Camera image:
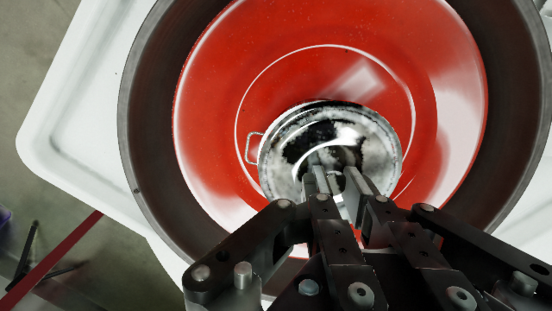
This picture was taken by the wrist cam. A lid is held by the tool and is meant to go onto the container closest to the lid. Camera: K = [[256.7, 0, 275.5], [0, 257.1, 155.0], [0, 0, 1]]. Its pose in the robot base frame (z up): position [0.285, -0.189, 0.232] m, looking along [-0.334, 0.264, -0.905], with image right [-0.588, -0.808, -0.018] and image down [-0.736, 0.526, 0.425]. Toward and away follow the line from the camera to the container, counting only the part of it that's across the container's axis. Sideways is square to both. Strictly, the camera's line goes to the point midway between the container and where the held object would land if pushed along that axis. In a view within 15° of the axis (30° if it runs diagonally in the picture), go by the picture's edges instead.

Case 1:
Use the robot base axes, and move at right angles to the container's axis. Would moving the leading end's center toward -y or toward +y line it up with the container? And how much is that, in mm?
7 mm +y

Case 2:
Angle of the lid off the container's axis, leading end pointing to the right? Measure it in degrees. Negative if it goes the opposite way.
0

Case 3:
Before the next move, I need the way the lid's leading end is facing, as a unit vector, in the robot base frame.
[0.00, 0.00, -1.00]

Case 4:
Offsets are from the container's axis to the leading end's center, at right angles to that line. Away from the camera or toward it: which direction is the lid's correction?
Away from the camera.

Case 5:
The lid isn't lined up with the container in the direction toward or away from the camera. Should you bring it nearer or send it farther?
Farther

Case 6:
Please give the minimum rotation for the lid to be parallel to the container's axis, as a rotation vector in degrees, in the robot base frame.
[0, 0, 0]
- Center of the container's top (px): (319, 162)
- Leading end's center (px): (328, 170)
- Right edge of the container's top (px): (383, 143)
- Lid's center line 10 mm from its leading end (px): (331, 178)
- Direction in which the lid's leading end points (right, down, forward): [0.02, -0.42, 0.91]
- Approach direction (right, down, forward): [0.02, -0.43, 0.90]
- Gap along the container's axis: 29 mm
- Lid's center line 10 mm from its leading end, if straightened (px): (331, 178)
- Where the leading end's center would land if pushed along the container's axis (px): (322, 153)
